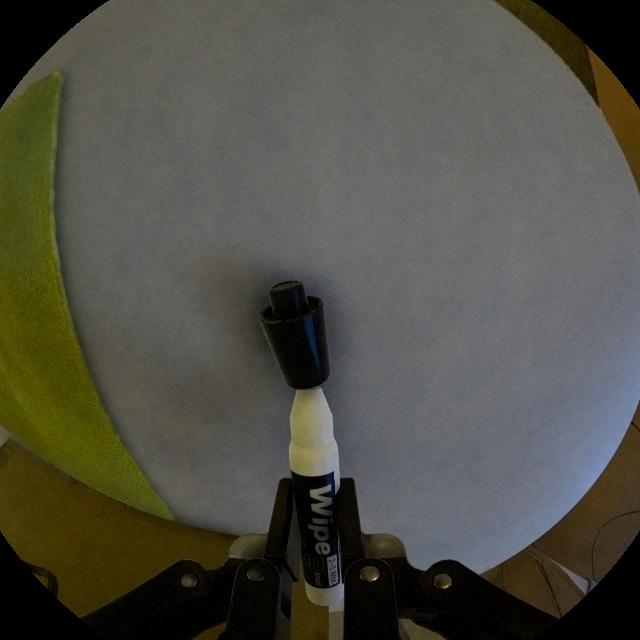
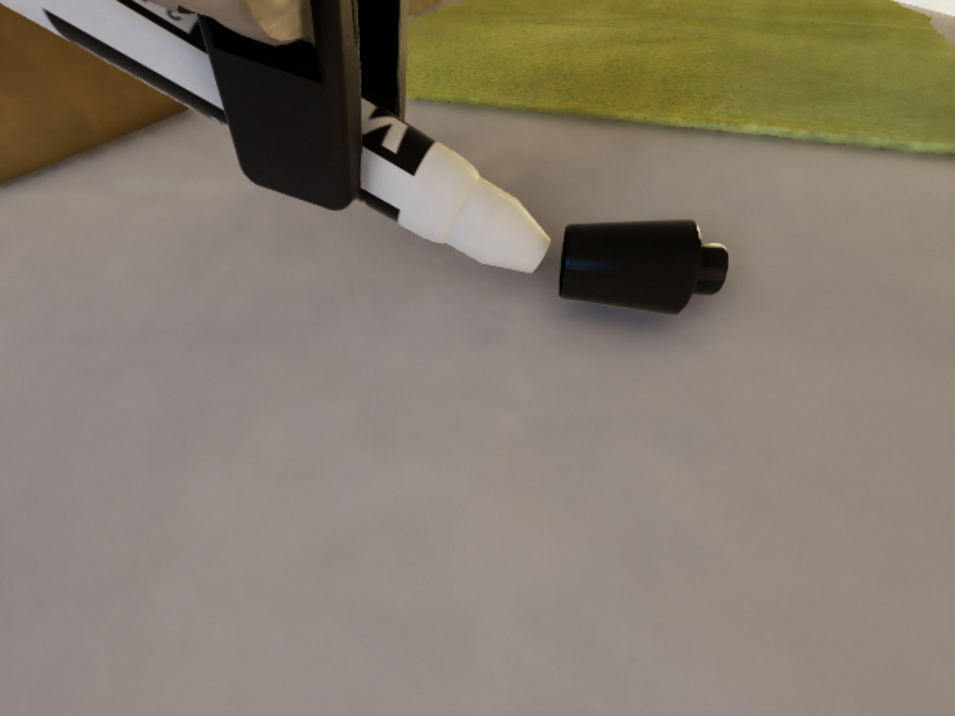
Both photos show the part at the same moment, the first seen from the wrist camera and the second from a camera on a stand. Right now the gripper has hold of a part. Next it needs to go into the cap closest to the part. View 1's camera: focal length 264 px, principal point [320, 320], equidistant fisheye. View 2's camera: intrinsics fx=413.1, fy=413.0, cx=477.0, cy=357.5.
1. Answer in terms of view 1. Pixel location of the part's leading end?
[309, 388]
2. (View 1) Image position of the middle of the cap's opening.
[307, 374]
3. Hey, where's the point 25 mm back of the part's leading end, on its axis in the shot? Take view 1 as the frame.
[313, 456]
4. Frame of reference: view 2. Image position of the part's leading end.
[540, 256]
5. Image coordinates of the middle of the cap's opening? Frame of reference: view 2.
[564, 261]
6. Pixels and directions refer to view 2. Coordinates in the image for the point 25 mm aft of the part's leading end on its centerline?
[434, 193]
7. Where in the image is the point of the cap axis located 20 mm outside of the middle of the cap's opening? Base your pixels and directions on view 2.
[470, 256]
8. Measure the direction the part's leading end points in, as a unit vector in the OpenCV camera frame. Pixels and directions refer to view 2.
[0.87, 0.46, 0.16]
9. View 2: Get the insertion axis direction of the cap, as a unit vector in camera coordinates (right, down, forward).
[0.99, 0.09, -0.12]
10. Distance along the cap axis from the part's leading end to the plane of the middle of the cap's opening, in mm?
5 mm
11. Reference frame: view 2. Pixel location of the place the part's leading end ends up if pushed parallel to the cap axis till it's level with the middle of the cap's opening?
[564, 257]
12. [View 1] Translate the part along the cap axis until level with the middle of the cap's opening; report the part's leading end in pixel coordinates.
[305, 375]
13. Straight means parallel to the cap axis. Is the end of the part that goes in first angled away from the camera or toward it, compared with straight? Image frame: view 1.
away
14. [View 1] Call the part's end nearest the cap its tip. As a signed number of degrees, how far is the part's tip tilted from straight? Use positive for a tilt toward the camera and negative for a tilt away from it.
-26°
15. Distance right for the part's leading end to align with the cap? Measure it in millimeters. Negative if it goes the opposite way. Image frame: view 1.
1
